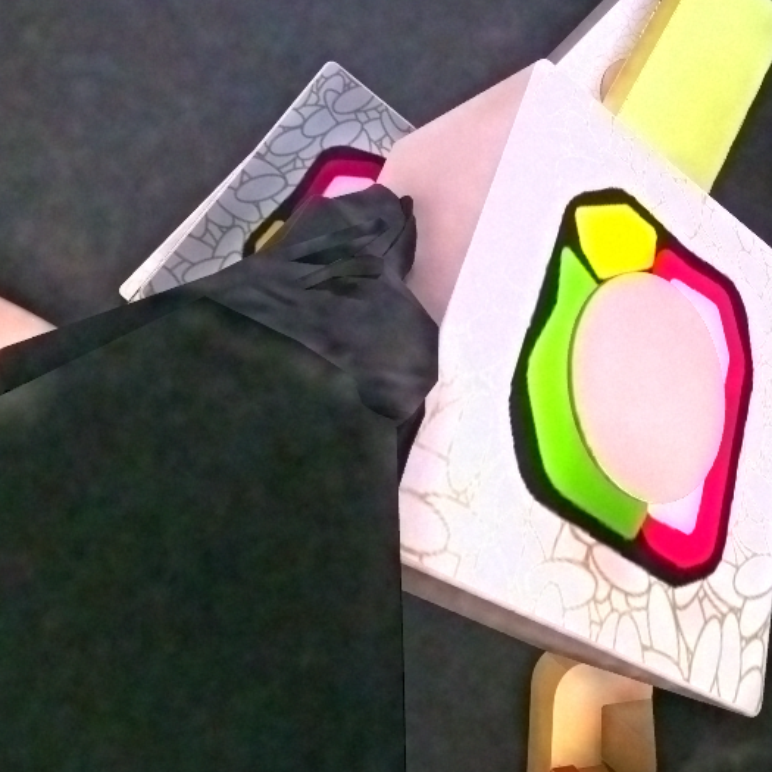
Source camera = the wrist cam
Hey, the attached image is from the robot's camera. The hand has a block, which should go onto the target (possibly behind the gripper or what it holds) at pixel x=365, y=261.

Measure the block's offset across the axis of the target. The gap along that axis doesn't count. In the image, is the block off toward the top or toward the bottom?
Bottom
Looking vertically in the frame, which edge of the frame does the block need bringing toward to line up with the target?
The top edge
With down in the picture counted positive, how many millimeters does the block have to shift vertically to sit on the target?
-14 mm
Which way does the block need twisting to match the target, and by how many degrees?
Clockwise, 8°
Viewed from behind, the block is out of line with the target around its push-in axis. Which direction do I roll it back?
Clockwise
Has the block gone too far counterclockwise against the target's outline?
Yes
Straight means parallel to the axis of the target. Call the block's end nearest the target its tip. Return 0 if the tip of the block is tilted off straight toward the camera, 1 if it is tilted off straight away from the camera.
0
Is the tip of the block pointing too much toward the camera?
Yes
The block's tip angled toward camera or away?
toward
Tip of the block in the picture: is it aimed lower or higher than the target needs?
lower
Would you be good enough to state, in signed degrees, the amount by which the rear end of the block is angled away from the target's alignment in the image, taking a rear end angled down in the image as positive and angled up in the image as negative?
-7°
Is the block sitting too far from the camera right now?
Yes
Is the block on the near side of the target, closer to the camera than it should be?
No
